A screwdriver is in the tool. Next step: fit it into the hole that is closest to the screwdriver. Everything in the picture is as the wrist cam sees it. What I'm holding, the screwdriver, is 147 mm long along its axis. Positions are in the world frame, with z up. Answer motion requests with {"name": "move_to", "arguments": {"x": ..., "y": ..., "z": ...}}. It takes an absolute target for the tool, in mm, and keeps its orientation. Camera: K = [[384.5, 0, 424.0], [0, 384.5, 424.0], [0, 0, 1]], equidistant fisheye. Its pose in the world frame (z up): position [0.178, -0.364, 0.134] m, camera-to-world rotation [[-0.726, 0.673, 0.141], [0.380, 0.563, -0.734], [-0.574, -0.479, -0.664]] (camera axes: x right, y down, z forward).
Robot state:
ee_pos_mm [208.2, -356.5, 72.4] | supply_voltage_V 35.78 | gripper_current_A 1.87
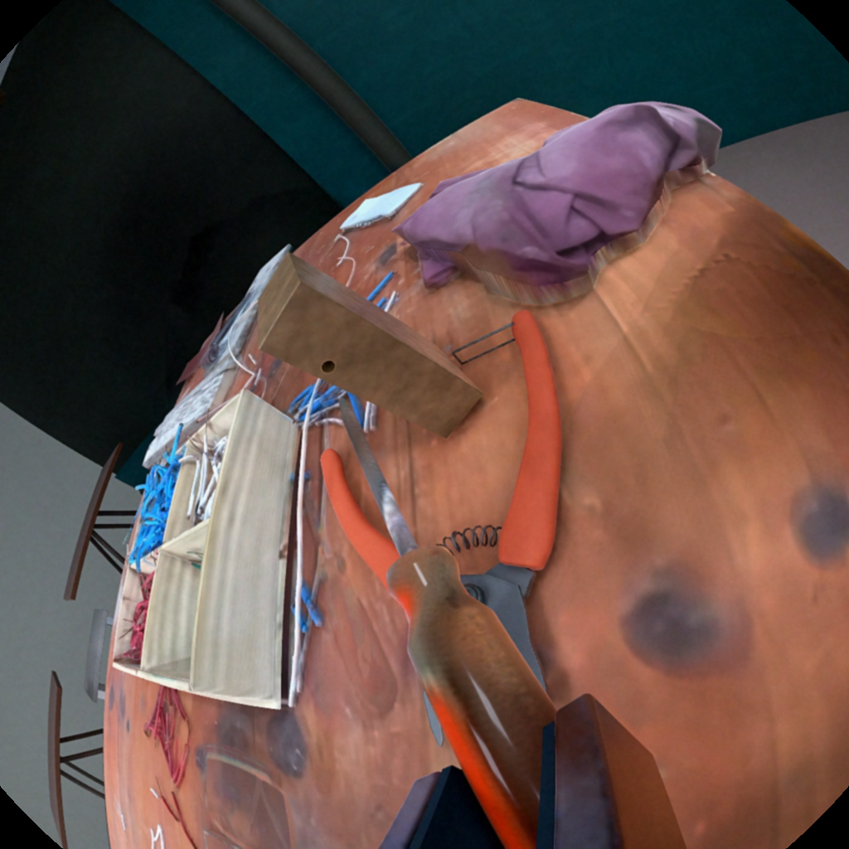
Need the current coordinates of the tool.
[208.2, -356.5, 72.4]

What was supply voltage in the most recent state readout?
35.78 V

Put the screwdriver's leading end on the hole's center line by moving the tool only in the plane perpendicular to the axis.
{"name": "move_to", "arguments": {"x": 207.5, "y": -356.5, "z": 73.9}}
